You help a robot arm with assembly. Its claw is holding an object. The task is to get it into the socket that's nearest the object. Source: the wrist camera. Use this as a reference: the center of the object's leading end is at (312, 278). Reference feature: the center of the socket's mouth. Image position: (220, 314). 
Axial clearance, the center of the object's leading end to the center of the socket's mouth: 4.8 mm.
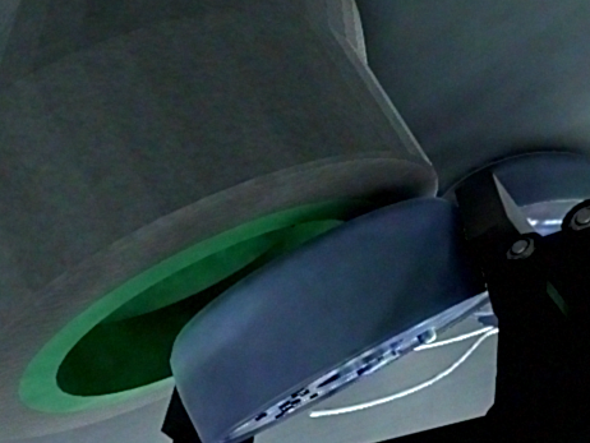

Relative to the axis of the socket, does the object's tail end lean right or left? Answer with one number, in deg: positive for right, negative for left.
-0.6
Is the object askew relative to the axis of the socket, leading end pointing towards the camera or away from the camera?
towards
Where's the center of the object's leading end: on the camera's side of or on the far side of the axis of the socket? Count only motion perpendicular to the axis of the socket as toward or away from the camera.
camera's side
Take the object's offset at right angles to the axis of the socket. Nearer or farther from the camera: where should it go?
farther
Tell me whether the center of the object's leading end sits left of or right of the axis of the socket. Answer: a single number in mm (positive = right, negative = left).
20
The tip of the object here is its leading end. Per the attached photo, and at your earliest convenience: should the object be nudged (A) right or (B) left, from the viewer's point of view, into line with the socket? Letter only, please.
B
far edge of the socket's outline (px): (246, 342)
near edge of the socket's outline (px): (179, 269)
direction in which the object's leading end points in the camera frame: [-0.48, -0.86, 0.18]
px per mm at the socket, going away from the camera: 1.4
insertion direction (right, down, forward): [-0.49, -0.84, 0.23]
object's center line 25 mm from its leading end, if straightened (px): (376, 389)
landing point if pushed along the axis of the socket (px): (301, 258)
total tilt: 3.0°
